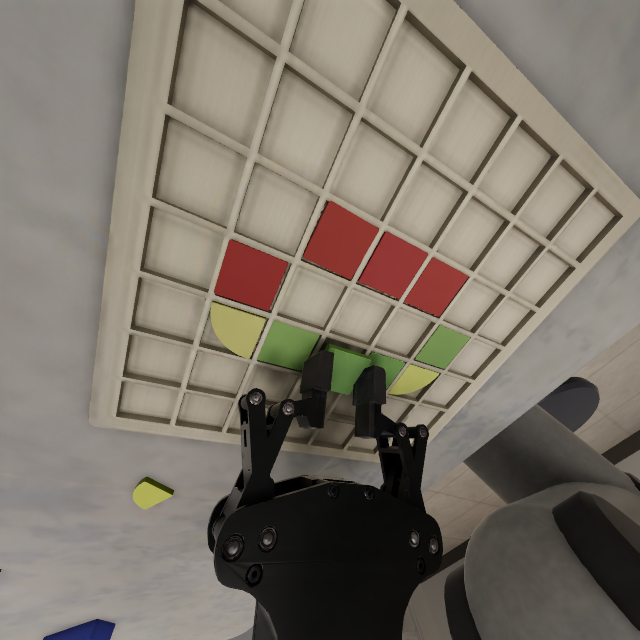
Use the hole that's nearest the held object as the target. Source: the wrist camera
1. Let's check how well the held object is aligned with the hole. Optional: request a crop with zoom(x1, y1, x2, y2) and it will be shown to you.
zoom(290, 310, 390, 410)
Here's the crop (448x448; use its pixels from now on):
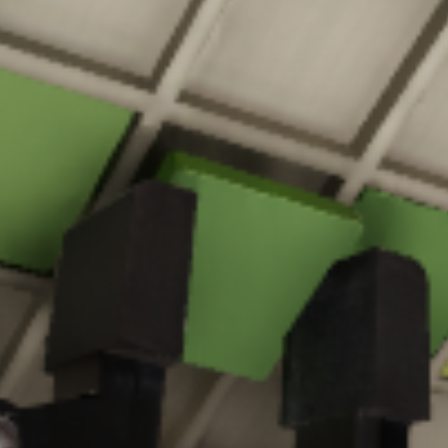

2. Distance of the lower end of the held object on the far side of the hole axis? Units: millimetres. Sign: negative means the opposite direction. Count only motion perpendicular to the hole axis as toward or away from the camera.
-2

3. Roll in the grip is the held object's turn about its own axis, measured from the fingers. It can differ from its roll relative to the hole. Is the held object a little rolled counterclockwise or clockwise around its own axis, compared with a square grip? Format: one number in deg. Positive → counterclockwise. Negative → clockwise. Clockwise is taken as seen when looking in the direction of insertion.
0

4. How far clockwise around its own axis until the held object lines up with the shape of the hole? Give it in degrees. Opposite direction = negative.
0

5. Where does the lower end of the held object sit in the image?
(216, 262)

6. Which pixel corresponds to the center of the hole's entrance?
(210, 232)

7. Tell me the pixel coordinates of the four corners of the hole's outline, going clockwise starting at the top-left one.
(163, 119), (348, 178), (250, 330), (72, 285)

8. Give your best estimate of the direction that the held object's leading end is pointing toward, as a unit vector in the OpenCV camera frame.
[-0.17, -0.47, 0.87]

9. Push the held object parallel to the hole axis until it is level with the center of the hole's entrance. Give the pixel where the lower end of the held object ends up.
(203, 224)
